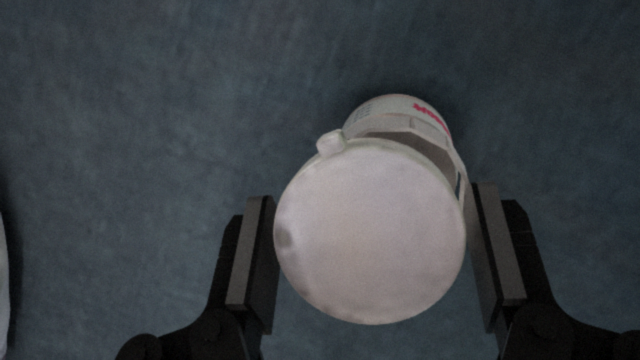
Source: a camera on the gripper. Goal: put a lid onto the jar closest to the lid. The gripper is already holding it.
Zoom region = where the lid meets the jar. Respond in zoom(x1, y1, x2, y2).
zoom(230, 10, 580, 360)
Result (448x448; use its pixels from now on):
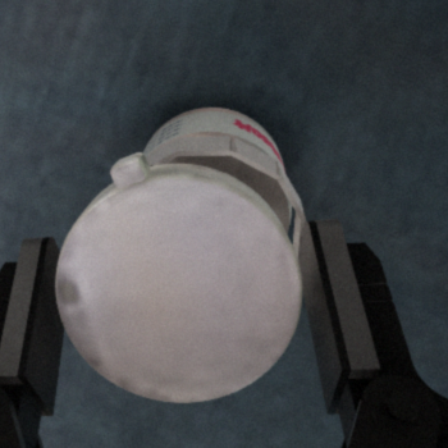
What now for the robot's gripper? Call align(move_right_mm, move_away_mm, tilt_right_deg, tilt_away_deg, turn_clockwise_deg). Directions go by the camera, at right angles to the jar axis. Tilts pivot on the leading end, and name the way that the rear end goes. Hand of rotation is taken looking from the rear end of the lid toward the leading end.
align(5.7, 0.0, -1, 11, 0)
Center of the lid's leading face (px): (177,273)
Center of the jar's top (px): (204,240)
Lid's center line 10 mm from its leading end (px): (175,290)
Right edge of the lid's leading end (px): (292,286)
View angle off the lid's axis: 22°
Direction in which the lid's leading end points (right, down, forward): [0.15, -0.27, 0.95]
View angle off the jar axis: 29°
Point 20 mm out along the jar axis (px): (200,283)
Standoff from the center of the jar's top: 0.017 m
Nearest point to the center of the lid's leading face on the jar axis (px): (201,276)
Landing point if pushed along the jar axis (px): (182,238)
